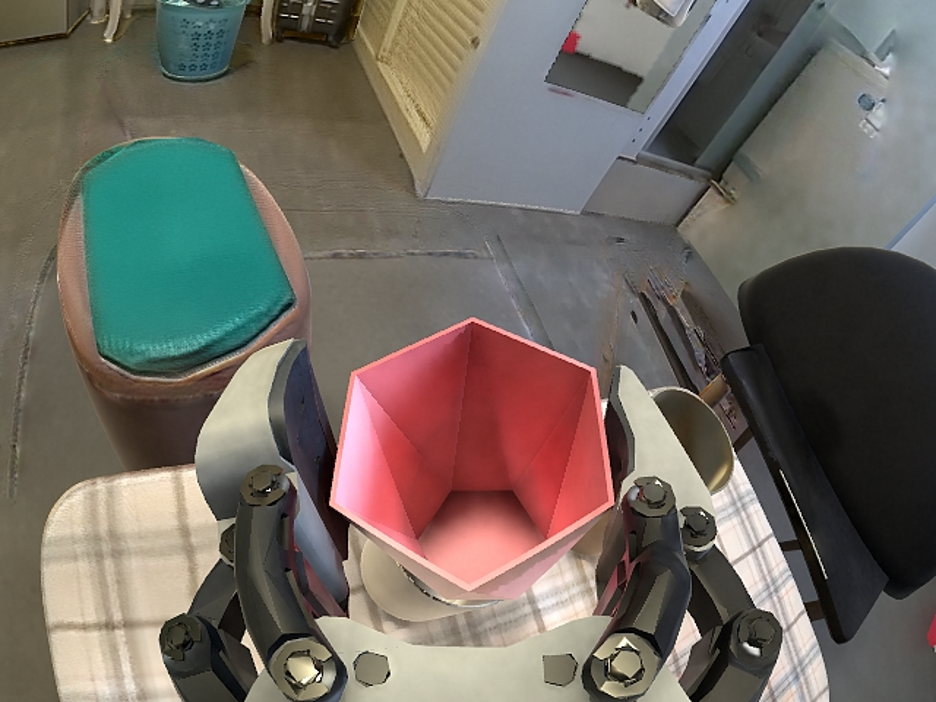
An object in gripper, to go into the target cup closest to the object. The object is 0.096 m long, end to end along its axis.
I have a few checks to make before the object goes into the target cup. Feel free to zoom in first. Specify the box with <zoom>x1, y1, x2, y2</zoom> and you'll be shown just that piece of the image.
<zoom>270, 122, 850, 702</zoom>
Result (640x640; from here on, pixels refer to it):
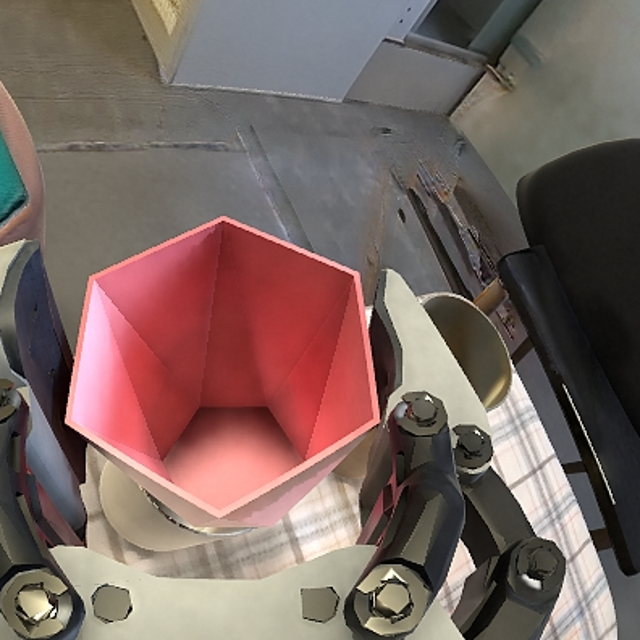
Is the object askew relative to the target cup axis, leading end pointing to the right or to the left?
Right
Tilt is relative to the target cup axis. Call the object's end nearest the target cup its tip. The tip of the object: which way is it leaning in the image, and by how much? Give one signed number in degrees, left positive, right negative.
-24°
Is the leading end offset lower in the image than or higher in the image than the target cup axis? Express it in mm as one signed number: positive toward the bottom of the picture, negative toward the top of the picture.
11.2
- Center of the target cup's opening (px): [216, 449]
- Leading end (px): [233, 465]
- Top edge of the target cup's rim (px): [216, 372]
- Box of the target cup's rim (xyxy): [132, 371, 293, 534]
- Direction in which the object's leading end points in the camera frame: [0.05, 0.61, 0.79]
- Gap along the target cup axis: 18.6 mm
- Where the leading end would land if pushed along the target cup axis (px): [215, 475]
